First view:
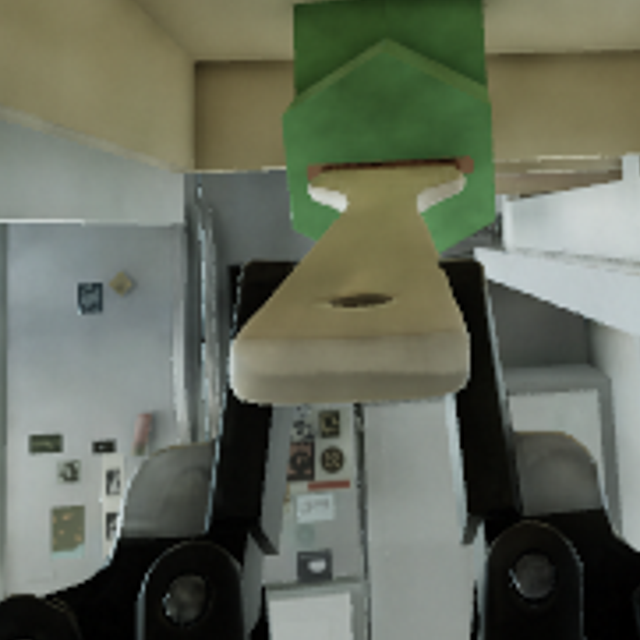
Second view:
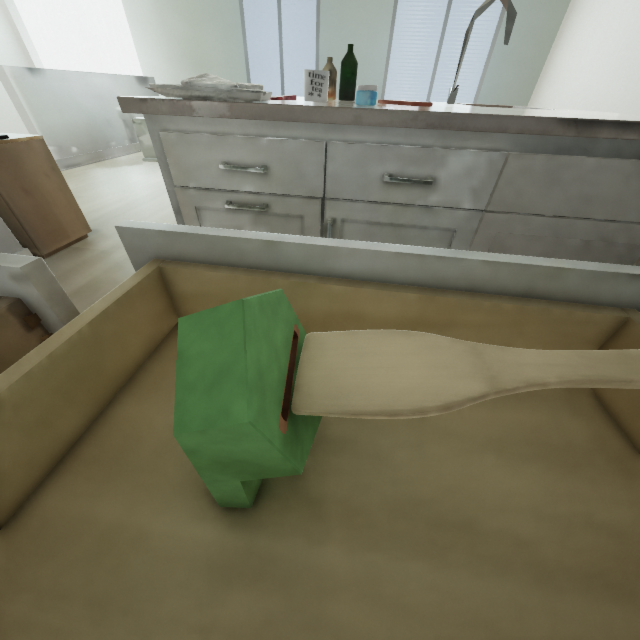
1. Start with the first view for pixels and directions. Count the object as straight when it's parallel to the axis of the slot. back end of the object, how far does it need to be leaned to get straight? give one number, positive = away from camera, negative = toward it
+15°
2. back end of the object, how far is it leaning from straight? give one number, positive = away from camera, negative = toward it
-15°
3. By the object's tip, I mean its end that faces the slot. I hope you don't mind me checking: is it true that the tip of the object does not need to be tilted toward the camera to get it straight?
No
